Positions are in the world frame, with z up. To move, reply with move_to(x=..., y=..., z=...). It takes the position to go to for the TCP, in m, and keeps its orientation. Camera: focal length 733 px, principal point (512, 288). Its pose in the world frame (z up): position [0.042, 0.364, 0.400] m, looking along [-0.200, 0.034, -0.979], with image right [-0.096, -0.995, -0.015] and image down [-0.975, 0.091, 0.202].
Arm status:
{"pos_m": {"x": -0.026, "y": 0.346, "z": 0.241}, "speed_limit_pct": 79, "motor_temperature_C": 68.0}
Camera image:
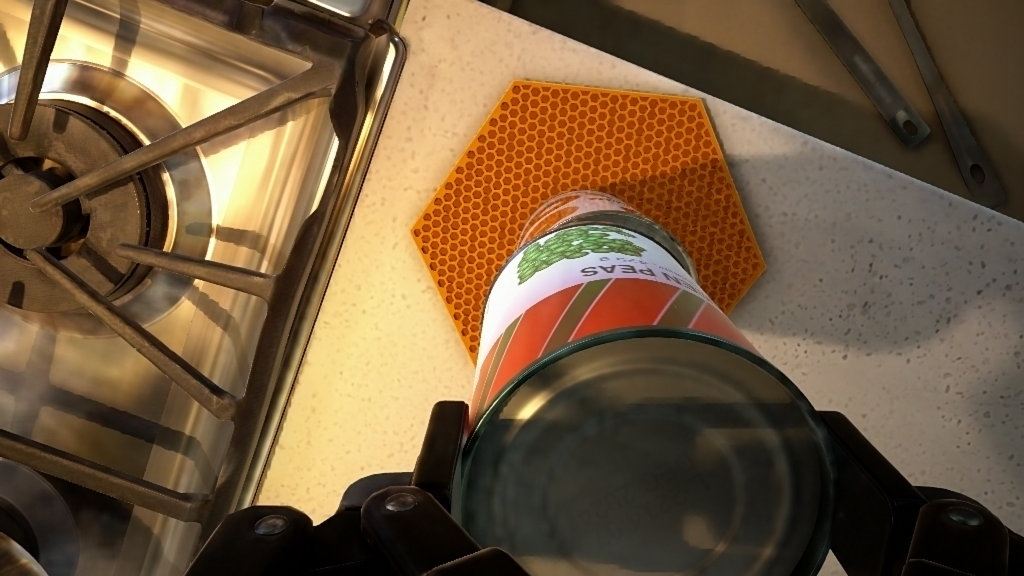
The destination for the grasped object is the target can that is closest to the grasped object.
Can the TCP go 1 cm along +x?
move_to(x=-0.016, y=0.346, z=0.241)
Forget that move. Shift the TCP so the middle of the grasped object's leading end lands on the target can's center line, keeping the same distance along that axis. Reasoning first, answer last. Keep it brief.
Now at {"x": -0.026, "y": 0.346, "z": 0.241}
Move by {"x": -0.001, "y": -0.010, "z": 0.000}
x: -0.026 - 0.001 = -0.027
y: 0.346 - 0.010 = 0.336
z: 0.241 + 0.000 = 0.241
Final answer: move_to(x=-0.027, y=0.336, z=0.241)
